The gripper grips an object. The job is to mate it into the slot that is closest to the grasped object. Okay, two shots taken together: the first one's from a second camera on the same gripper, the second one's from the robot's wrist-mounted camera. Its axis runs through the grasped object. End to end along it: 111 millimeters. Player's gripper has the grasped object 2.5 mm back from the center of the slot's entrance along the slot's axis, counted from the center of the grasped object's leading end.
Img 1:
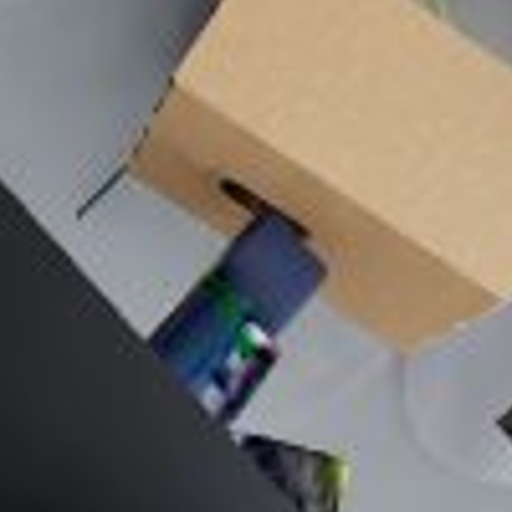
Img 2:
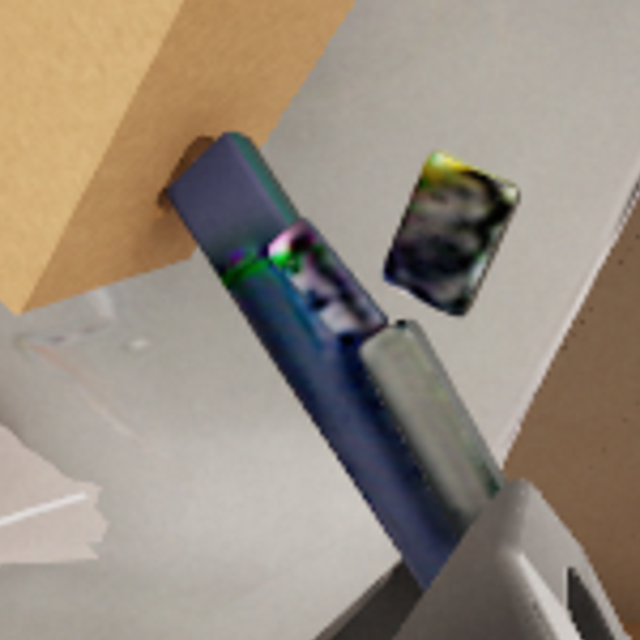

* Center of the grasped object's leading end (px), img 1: (295, 241)
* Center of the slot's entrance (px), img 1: (266, 211)
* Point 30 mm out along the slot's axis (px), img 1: (163, 377)
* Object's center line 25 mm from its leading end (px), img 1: (193, 356)
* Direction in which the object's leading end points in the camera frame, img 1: [0.59, -0.66, 0.47]
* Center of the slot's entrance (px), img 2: (182, 177)
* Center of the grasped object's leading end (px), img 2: (203, 159)
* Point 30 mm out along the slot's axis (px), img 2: (332, 324)
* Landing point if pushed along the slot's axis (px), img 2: (190, 146)
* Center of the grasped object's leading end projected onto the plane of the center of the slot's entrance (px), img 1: (303, 228)
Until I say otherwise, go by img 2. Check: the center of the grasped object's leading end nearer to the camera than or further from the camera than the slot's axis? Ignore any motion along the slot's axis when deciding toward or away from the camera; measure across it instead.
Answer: Nearer
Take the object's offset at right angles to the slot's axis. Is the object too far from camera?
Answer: No
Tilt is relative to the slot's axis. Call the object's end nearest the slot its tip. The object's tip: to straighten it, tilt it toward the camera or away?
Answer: Toward, by 3°.
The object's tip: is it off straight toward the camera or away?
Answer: Away, by 3°.
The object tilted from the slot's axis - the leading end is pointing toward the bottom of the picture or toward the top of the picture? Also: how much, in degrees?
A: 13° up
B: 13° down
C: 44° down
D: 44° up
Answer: A
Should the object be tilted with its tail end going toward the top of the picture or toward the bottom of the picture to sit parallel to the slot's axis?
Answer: Up
